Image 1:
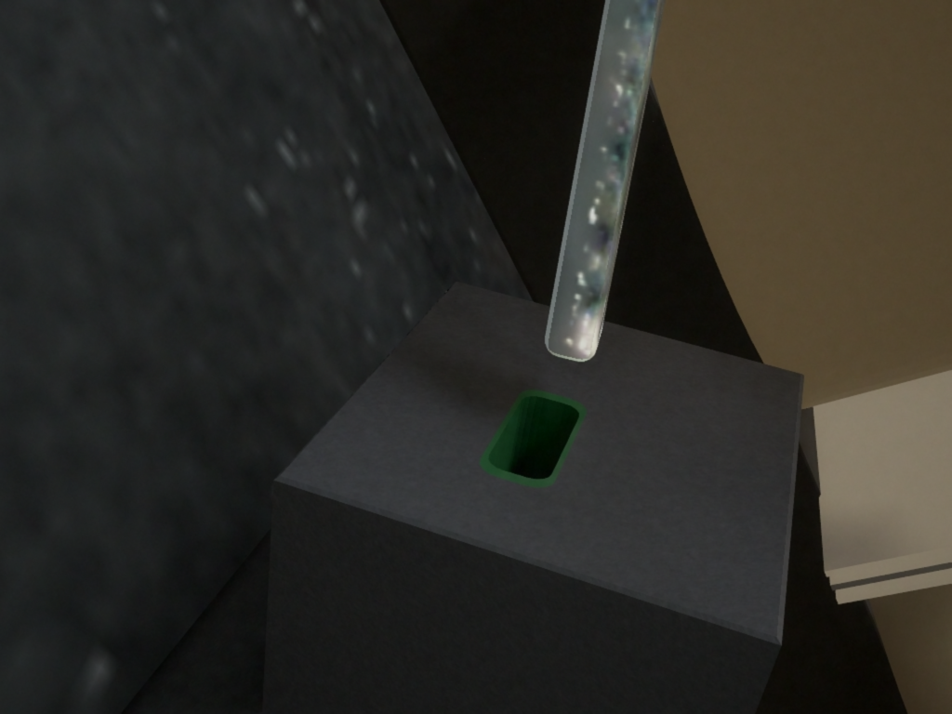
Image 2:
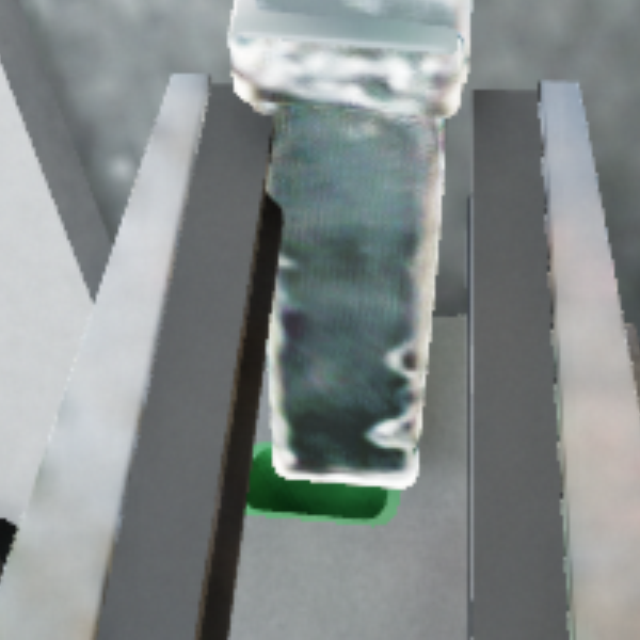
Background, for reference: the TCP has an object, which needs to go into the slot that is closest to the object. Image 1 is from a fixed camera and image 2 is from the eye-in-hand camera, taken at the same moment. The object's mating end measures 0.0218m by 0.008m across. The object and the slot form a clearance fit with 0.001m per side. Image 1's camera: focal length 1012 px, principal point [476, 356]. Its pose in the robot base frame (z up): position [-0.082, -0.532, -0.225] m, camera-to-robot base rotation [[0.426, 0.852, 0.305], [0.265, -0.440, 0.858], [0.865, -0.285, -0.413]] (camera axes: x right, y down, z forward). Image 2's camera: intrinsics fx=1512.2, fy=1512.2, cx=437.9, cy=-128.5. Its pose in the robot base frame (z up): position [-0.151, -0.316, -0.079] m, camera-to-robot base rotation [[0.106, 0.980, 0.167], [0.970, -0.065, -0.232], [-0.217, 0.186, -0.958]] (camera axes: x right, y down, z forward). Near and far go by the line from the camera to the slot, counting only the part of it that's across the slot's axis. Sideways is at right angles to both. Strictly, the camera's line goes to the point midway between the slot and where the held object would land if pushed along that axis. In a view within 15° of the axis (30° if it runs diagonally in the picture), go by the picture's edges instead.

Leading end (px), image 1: [572, 348]
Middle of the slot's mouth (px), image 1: [535, 435]
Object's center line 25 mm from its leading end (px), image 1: [601, 193]
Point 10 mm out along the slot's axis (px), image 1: [546, 381]
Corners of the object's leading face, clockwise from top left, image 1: [555, 331], [599, 339], [591, 368], [542, 358]
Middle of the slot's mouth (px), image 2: [317, 483]
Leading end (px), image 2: [347, 463]
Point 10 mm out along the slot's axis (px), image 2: [300, 455]
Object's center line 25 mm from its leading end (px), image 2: [347, 381]
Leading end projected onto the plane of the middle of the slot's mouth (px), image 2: [366, 498]
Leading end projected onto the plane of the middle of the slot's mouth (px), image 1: [558, 412]

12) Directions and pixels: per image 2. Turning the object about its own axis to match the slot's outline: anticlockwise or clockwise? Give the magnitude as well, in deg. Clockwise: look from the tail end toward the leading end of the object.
6 degrees clockwise

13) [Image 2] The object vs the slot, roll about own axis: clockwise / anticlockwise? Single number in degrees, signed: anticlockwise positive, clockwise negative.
6

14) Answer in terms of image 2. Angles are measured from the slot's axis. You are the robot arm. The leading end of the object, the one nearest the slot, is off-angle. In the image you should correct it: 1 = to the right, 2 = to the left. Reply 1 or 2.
1

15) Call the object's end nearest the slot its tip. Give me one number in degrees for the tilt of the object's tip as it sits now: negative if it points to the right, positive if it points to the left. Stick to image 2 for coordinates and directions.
+13°

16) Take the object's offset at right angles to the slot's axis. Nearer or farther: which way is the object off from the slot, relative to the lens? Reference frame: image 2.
Nearer

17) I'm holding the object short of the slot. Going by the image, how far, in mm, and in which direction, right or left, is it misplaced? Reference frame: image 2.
5.3 mm, right

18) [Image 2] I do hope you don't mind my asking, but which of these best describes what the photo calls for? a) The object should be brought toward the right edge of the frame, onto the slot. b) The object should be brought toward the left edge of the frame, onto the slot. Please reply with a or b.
b

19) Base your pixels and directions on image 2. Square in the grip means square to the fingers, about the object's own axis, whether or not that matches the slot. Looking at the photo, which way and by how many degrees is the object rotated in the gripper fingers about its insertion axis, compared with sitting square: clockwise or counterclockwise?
clockwise, 3°

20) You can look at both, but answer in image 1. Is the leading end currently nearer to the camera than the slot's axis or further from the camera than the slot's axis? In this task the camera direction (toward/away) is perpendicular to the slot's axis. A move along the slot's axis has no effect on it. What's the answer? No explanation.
Further
